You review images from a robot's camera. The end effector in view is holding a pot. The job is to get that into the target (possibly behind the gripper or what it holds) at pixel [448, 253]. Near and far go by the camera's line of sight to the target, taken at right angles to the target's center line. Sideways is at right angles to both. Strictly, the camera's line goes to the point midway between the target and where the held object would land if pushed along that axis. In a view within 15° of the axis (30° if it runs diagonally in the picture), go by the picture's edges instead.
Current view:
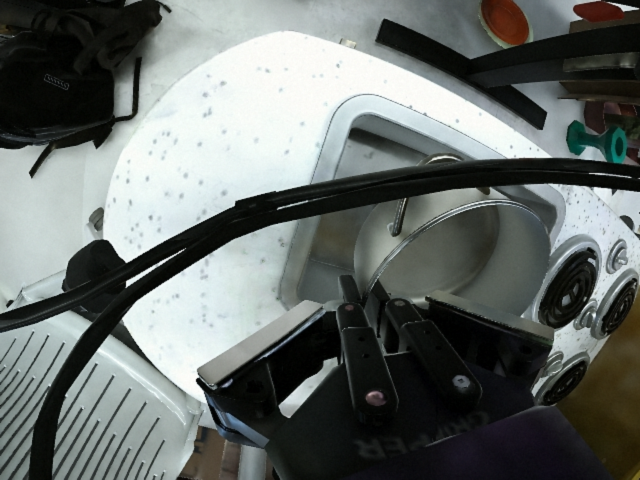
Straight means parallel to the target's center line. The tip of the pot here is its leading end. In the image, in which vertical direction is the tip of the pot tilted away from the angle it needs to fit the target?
Up

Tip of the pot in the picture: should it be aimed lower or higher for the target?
lower

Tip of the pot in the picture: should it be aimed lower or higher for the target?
lower

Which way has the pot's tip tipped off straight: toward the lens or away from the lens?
Toward the lens, by 7°.

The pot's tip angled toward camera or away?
toward

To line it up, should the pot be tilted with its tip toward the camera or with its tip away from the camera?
Tilt it 7° with its tip away from the camera.

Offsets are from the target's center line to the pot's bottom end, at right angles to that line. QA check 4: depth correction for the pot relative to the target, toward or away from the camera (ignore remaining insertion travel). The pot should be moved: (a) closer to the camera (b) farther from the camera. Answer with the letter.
b

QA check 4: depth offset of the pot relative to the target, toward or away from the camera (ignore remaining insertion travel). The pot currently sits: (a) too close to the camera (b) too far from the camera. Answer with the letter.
a
